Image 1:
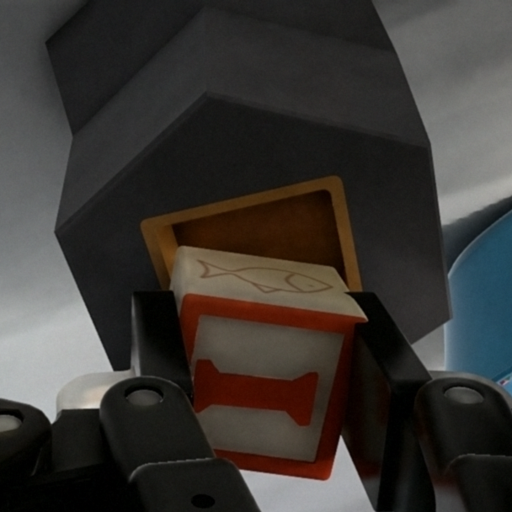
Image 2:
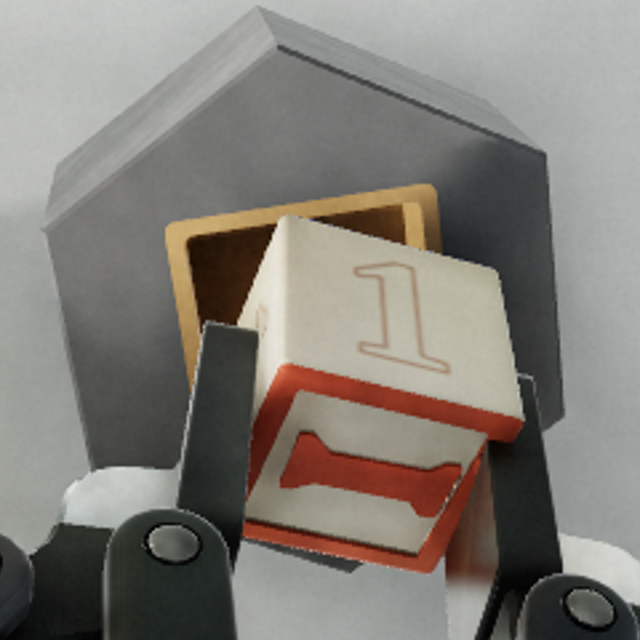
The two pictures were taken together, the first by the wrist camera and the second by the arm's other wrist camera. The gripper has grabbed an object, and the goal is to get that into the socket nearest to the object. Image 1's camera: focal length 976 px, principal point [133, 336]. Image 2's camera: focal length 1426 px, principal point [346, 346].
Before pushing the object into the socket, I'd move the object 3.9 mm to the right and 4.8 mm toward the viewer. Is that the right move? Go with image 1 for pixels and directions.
Not yet. Tilt the object's back end 5 degrees to the left and 20 degrees away from the viewer, pivoting on its leading end. Roll it 25 degrees anticlockwise, as seen from its back end. Then make that move, and push it straight in.
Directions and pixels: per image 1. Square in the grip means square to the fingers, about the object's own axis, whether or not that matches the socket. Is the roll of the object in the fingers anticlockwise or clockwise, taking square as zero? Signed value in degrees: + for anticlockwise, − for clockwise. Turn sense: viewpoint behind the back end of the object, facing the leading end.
-7
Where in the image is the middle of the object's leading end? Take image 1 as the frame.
[241, 329]
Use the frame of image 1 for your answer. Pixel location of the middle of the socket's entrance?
[258, 277]
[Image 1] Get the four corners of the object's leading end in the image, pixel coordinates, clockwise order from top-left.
[175, 243], [336, 266], [304, 410], [152, 389]
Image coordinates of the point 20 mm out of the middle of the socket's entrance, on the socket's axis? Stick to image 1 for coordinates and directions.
[263, 343]
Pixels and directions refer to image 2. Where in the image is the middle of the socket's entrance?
[316, 329]
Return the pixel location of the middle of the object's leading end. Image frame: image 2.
[353, 321]
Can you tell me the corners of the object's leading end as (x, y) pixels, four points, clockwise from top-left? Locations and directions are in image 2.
[279, 208], [500, 266], [418, 421], [215, 373]
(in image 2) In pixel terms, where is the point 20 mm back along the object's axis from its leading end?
[358, 424]
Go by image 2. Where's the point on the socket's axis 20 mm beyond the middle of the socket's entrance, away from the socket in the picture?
[333, 382]
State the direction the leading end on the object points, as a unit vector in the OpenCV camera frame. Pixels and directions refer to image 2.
[-0.03, -0.66, 0.75]
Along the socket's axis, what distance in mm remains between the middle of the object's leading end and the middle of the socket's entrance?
9.7 mm
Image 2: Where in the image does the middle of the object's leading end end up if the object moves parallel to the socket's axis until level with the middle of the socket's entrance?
[344, 298]
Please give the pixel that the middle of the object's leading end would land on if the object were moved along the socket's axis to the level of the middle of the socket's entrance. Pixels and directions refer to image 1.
[240, 298]
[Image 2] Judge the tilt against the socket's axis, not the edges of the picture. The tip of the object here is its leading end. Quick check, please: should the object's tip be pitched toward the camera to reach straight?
No
